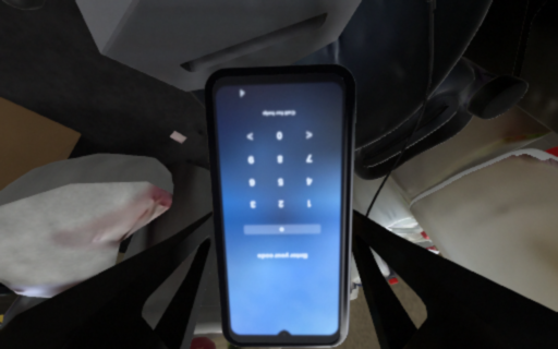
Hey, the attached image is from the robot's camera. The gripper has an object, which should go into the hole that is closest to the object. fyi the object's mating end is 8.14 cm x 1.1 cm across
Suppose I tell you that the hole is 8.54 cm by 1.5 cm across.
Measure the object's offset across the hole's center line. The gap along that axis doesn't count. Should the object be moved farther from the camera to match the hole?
Yes

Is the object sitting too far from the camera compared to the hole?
No

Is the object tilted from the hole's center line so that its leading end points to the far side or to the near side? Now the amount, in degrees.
6.4 degrees to the far side

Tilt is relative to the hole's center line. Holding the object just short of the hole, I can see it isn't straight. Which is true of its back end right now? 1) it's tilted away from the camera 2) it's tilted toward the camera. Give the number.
2

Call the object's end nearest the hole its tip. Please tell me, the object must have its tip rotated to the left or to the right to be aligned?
To the left.

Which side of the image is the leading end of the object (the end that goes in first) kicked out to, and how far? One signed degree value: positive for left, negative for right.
-15.3°
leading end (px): (278, 68)
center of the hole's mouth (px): (253, 45)
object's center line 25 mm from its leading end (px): (279, 116)
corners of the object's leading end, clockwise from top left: (214, 66), (343, 61), (337, 70), (221, 74)
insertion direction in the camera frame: [-0.29, -0.93, -0.22]
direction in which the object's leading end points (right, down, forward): [-0.03, -0.99, -0.13]
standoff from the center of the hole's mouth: 19 mm
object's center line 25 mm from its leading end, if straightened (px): (291, 114)
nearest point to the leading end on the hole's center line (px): (263, 79)
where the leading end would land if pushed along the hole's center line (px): (268, 30)
